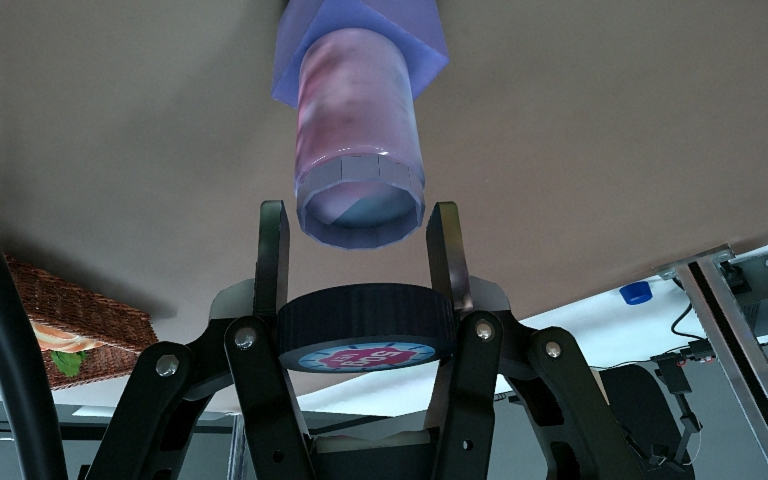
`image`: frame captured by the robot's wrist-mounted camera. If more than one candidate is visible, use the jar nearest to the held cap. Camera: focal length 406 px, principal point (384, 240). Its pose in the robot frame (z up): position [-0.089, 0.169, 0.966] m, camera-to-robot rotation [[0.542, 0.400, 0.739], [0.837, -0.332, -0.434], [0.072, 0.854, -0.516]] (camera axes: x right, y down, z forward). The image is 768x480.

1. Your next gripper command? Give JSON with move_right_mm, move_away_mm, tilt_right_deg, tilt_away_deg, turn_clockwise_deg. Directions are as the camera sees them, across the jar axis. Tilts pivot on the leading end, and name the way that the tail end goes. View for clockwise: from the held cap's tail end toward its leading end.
{"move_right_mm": 0.3, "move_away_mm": 2.9, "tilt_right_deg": -1, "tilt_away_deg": -4, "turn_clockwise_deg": 0}

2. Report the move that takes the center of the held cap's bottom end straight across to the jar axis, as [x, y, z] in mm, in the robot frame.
[2.5, -1.4, 0.0]

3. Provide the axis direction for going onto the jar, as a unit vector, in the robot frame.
[0.00, 0.00, -1.00]

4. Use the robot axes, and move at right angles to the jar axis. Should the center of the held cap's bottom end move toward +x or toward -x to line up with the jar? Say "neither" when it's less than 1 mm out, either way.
+x

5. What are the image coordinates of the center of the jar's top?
(361, 219)

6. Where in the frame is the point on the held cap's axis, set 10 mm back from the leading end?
(367, 345)

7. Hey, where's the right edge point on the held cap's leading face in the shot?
(449, 306)

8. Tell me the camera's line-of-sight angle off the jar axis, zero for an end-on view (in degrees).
55.8

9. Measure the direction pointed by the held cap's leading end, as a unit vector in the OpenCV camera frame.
[-0.08, -0.89, 0.45]

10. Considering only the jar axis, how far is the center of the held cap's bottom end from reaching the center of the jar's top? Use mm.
36.3 mm

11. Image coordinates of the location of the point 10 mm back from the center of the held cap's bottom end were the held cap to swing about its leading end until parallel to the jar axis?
(367, 345)

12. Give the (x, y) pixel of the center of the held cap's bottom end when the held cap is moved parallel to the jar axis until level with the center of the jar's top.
(360, 214)
